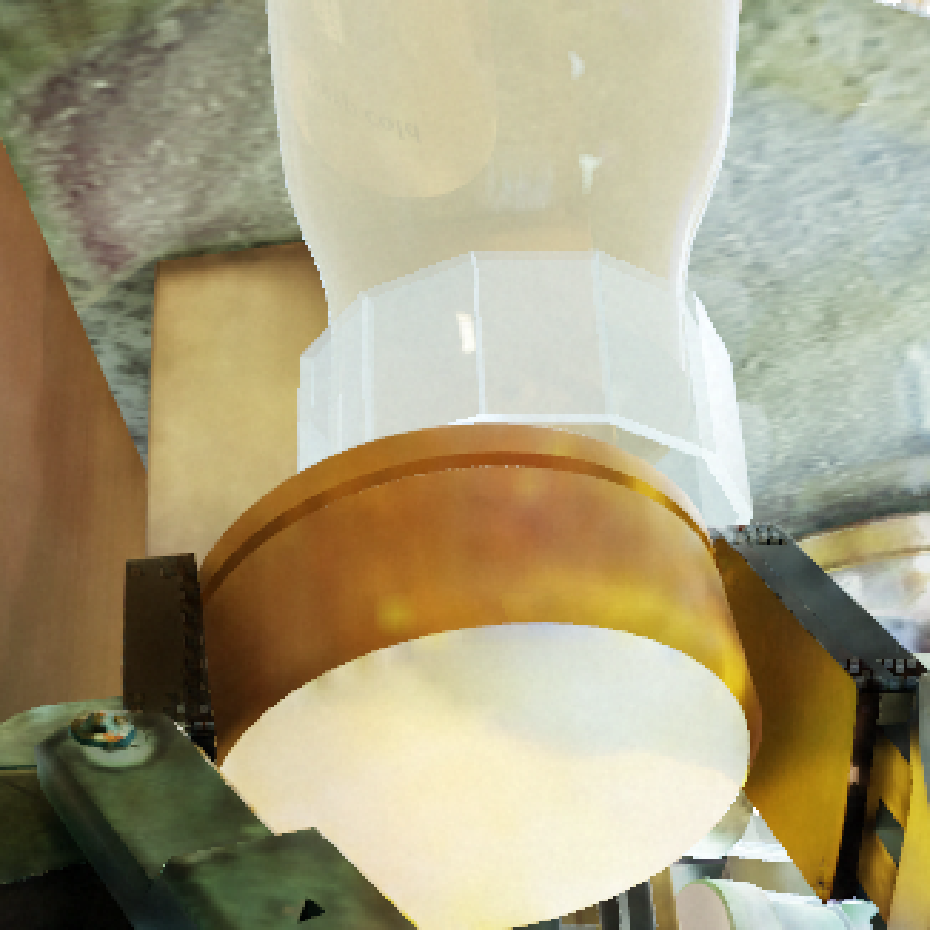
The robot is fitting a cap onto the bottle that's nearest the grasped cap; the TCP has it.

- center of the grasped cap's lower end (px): (443, 612)

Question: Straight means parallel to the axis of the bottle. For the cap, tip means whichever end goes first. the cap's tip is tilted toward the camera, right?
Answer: no

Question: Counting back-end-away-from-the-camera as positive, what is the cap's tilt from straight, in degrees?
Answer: -13 degrees
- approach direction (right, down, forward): [0.03, -0.88, 0.47]
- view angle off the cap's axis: 48 degrees
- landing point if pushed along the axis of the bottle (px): (440, 533)

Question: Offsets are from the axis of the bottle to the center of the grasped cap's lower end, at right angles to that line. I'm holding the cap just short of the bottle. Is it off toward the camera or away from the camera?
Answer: It's off toward the camera.

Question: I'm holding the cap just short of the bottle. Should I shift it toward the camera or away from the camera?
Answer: I should shift it away from the camera.
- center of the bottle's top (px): (515, 545)
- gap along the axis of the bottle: 9.7 mm

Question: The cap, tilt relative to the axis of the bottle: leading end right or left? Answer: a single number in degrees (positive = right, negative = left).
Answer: -7

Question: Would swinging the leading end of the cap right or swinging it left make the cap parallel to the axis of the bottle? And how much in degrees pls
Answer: 7 degrees right

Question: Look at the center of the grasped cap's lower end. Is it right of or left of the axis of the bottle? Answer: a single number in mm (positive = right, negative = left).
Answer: -7.8
